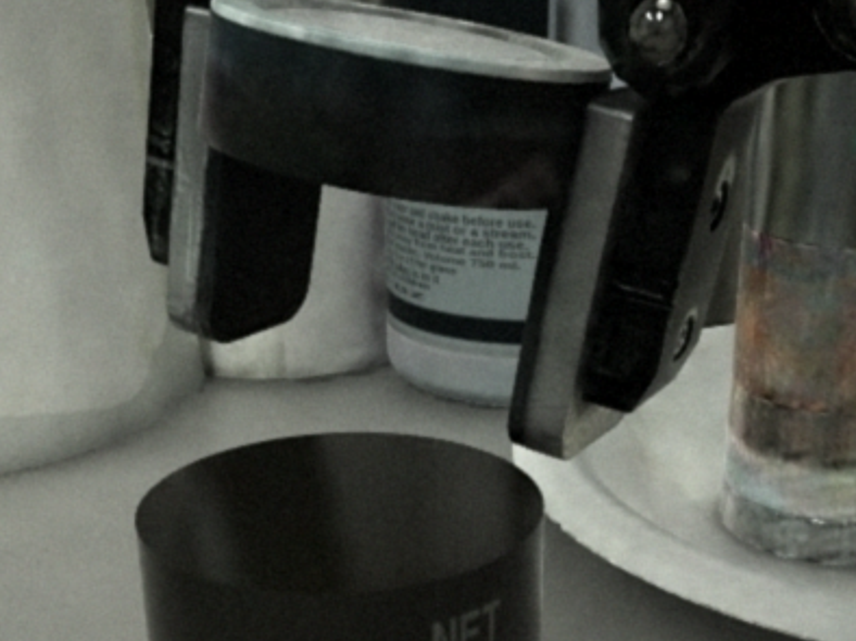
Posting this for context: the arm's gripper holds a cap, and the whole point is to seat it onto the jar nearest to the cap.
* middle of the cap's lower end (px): (393,158)
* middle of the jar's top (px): (340,502)
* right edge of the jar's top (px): (545,495)
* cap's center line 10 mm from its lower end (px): (409,58)
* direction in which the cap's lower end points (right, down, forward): [-0.16, 0.89, 0.42]
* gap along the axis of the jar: 29 mm
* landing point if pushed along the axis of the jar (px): (399,428)

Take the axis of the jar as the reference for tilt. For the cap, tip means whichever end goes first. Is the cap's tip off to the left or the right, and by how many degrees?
The left, 10°

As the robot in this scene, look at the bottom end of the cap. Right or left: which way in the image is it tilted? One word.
left

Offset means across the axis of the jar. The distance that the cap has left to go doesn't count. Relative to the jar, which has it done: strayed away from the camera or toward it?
away

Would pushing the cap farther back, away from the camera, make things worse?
Yes
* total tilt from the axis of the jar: 10°
